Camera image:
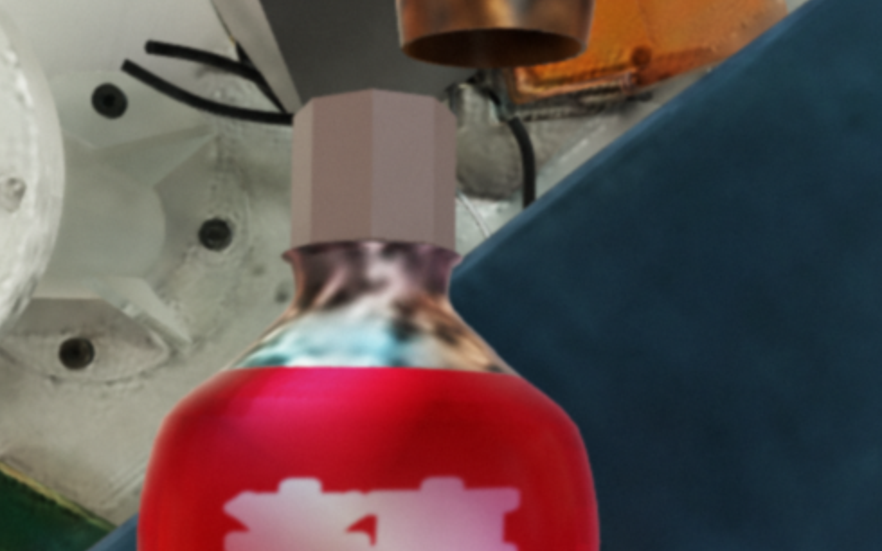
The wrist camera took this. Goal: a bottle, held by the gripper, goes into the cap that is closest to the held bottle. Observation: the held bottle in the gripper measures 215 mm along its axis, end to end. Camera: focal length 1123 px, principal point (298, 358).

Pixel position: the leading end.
(374, 116)
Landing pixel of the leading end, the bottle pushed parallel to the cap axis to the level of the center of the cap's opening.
(376, 49)
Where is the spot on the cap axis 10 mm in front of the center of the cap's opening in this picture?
(490, 116)
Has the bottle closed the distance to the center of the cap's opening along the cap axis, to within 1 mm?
No
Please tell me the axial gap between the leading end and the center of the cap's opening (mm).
10 mm
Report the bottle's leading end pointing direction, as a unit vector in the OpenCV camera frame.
[0.02, -0.99, 0.10]
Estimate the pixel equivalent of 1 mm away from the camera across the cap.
1.5
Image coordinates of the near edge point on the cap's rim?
(498, 28)
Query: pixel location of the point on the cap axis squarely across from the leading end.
(490, 116)
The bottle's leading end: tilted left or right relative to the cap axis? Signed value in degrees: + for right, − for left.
-1.2
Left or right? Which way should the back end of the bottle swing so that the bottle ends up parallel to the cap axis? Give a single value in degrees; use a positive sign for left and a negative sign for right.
1.2
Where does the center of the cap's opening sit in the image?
(493, 49)
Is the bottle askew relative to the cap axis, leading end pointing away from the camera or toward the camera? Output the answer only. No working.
Away
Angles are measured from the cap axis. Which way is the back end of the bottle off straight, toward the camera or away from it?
Toward the camera, by 8.4°.
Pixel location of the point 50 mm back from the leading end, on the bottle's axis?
(368, 442)
